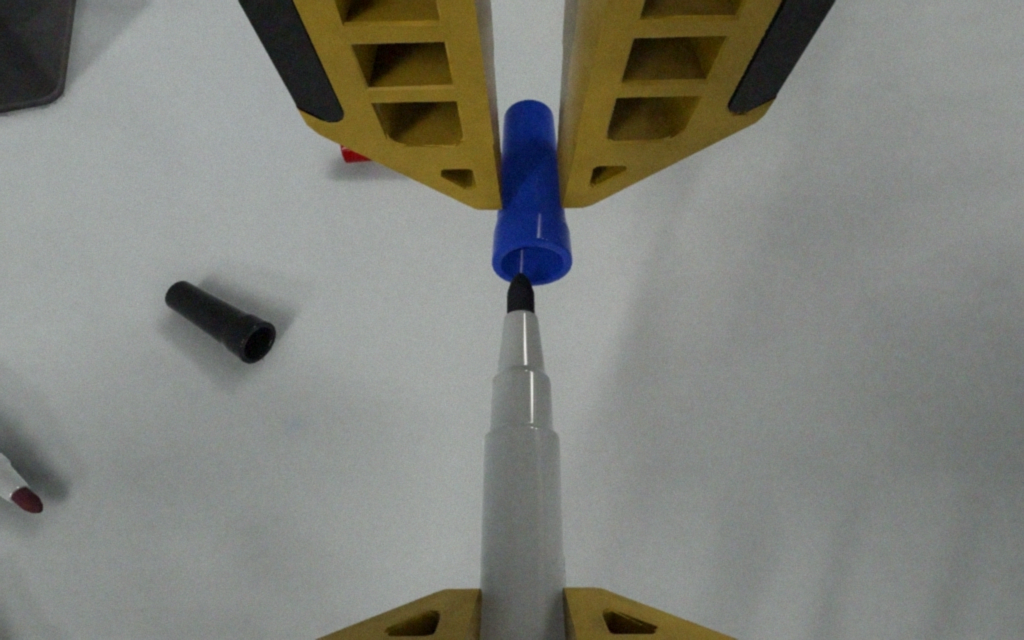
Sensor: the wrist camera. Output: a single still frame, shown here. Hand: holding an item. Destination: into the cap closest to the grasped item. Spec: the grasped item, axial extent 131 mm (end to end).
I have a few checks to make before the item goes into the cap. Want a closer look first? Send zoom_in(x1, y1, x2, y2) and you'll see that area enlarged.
zoom_in(390, 170, 640, 420)
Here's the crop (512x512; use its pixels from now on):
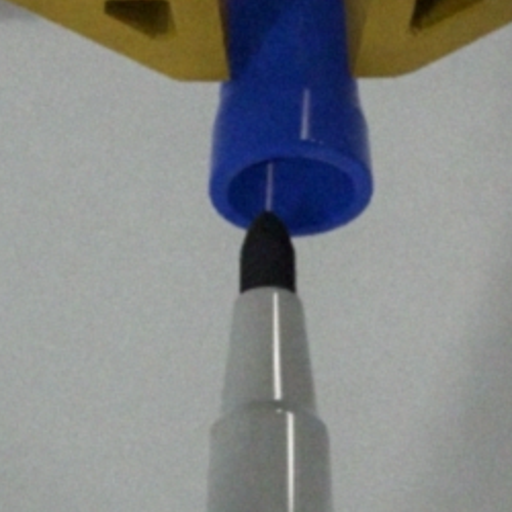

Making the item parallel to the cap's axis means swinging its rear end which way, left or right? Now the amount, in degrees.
0°

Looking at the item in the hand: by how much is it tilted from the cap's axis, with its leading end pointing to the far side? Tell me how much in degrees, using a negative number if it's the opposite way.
0

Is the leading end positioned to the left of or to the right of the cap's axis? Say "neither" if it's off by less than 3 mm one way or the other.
neither

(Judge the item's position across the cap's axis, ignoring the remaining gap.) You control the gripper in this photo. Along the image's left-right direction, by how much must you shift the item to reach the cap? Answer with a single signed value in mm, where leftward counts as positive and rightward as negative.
-2.0 mm
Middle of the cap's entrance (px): [291, 195]
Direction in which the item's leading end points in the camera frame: [0.00, -0.87, 0.49]
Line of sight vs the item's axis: 57°
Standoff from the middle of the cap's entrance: 2.0 mm
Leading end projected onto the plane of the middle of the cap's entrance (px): [267, 193]
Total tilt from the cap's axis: 0°
